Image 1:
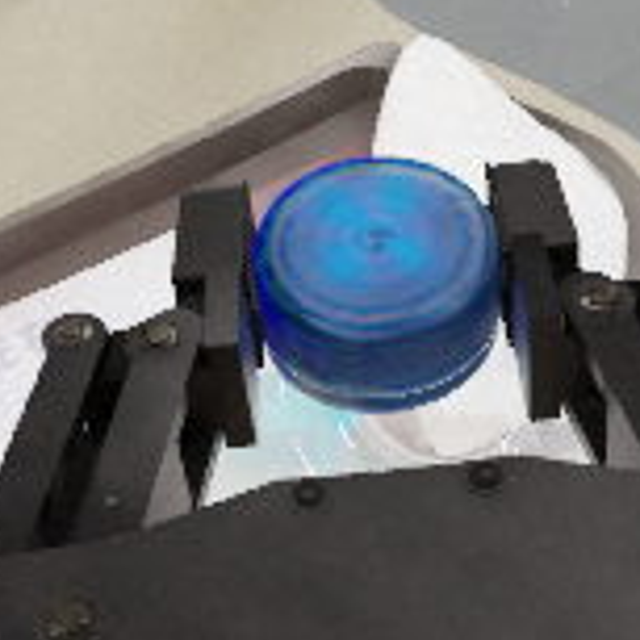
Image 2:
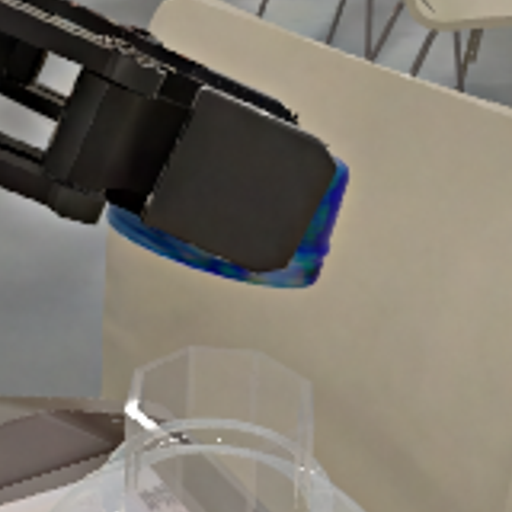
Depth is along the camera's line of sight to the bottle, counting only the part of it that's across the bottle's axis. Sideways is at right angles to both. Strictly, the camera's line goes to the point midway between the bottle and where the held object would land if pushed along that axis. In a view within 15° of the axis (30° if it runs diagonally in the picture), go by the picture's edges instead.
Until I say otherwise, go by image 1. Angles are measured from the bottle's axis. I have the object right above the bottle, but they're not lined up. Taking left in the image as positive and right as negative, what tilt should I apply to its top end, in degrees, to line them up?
-20°

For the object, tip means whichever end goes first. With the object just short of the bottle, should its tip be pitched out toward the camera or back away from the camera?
Back away from the camera

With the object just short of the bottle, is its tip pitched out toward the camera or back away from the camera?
Out toward the camera

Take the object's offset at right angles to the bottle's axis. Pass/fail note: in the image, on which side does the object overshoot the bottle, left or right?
Left

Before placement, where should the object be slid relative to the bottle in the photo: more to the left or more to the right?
It should be slid more to the right.

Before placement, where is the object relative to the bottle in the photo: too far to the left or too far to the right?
It's too far to the left.

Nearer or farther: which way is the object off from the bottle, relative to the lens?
Nearer

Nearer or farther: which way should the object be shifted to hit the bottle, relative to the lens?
Farther
